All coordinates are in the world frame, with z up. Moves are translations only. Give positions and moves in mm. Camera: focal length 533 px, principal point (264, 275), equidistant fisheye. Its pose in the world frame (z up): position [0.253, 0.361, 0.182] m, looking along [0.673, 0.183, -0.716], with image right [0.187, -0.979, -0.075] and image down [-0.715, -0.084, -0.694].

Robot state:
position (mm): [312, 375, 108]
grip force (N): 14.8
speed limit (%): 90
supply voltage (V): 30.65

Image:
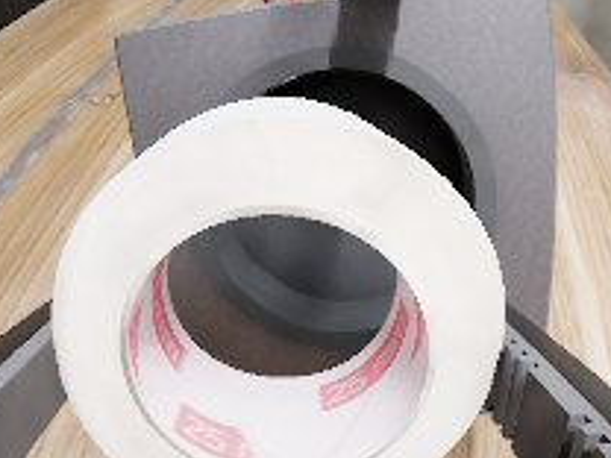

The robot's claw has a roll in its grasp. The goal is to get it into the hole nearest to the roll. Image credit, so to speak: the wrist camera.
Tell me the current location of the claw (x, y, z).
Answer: [312, 375, 108]
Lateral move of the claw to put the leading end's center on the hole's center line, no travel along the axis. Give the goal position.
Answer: [314, 366, 112]
